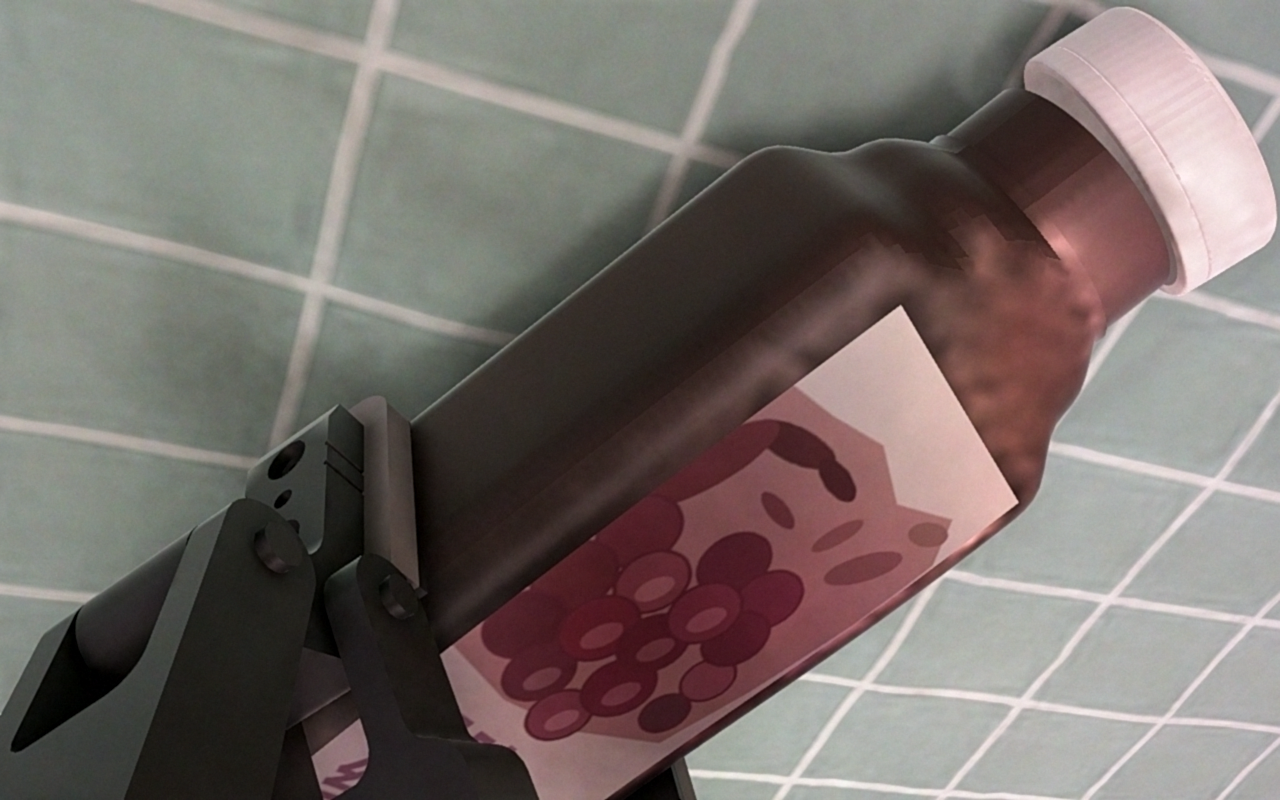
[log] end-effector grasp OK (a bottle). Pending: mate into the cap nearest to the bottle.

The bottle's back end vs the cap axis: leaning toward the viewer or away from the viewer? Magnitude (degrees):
8° toward

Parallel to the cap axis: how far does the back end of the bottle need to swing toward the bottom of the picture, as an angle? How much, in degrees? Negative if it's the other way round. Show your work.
Leading end at x=1079, y=190
50 mm back along its center line: x=801, y=402
If it were straight, that would be at x=782, y=372
The difference has a component of 34.7 px toward the bottom of the picture
At about 6.65 px/mm, that's 34.7 / 6.65 = 5.2 mm
Its back end leans asin(5.2 / 50) = 6° that way, so its leading end points toward the top of the picture
So: -6

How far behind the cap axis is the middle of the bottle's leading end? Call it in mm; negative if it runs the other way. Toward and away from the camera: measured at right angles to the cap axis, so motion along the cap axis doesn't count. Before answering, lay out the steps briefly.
Leading end at x=1079, y=190, cap at x=1101, y=179
Gap along the axis ≈ 4.0 mm
Pushed straight in, it lands at x=1105, y=174
Its miss has a component of 6.0 px toward the viewer
Scale that way ≈ 1.65 px/mm
Offset = 6.0 / 1.65 = 3.6 mm
So: -3.6

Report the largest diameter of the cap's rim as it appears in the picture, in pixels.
251

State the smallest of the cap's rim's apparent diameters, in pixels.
60

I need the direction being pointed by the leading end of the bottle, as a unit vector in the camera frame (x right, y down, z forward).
[0.79, -0.61, -0.08]

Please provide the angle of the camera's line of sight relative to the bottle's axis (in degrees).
71
